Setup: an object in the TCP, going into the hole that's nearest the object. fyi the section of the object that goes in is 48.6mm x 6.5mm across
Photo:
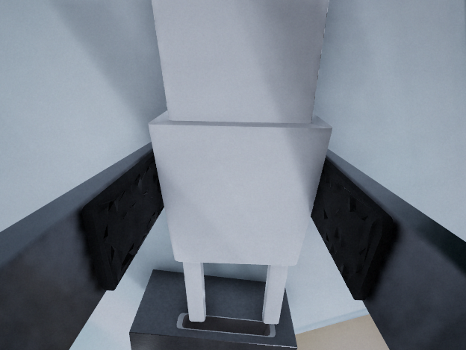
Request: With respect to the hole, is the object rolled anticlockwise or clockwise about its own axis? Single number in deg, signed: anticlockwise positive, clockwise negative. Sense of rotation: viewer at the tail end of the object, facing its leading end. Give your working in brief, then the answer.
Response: Across its leading end, its midline runs from (189, 316) to (278, 318)
Matched to the hole, that would run from (189, 317) to (278, 317)
So it's rolled about 1° clockwise
Final answer: -1
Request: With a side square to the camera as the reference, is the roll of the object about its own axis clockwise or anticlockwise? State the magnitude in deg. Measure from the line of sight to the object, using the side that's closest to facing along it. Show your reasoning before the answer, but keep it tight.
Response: Across its leading end, its midline runs from (189, 316) to (278, 318)
Square to the camera, that would run from (189, 317) to (278, 317)
So it's rolled about 1° clockwise
Final answer: 1° clockwise
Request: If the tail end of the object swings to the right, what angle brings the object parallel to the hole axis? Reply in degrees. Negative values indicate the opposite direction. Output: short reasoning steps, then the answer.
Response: Leading end at (234, 317)
50 mm back along its center line: (234, 249)
If it were straight, that would be at (252, 253)
The difference has a component of 18.0 px to the left
At about 2.3 px/mm, that's 18.0 / 2.3 = 7.8 mm
Its tail end leans asin(7.8 / 50) = 9° that way, so its leading end points to the right
Final answer: 9
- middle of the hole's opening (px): (227, 325)
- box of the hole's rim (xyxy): [181, 313, 270, 336]
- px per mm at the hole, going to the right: 1.8
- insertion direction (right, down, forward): [-0.16, 0.86, 0.49]
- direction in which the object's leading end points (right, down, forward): [-0.01, 0.88, 0.47]
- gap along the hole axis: 8.6 mm
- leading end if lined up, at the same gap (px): (229, 316)
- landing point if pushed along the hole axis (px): (231, 326)
